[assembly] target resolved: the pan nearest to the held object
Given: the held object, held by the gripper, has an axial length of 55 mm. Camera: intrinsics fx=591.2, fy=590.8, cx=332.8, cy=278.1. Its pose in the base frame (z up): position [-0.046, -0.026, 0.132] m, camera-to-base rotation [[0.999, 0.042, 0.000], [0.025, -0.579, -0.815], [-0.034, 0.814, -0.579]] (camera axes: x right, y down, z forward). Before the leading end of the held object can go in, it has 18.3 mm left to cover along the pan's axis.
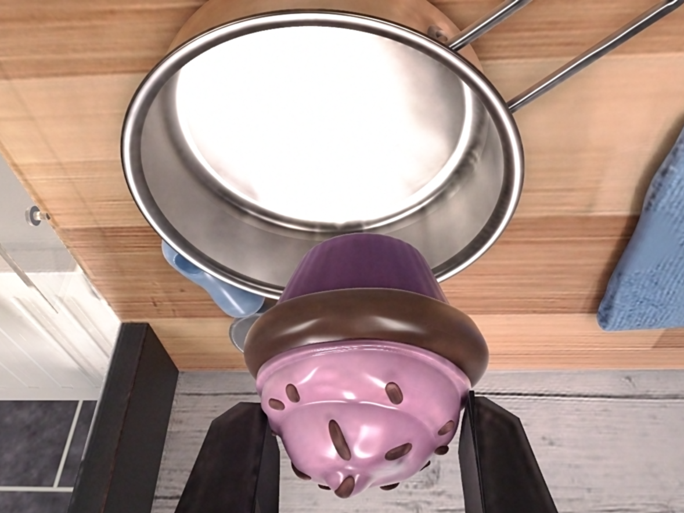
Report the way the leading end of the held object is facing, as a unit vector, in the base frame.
[-0.02, 0.05, -1.00]

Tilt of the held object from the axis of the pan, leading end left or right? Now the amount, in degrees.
1° left

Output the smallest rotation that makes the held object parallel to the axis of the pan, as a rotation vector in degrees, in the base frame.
[-3, -1, 0]

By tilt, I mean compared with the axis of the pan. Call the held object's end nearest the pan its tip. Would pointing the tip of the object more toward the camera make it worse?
Yes

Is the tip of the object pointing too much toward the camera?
Yes

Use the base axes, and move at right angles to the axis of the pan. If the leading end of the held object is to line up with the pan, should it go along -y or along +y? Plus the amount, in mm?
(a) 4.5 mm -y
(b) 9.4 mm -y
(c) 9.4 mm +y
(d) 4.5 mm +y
d

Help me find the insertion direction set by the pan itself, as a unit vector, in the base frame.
[0.00, 0.00, -1.00]

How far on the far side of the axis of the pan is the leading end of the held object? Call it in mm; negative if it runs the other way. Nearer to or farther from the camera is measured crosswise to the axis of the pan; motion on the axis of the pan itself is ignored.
4.7

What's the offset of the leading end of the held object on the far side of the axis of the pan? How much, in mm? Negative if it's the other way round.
4.7
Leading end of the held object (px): (362,267)
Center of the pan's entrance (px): (318,196)
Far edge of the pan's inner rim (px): (318,297)
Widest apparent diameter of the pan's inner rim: 370 px
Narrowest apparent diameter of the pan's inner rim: 267 px
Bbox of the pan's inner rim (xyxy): [137, 29, 504, 296]
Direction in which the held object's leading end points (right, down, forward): [0.02, -0.84, 0.54]
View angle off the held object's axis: 56°
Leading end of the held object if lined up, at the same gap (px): (314,253)
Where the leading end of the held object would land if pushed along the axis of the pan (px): (362,210)
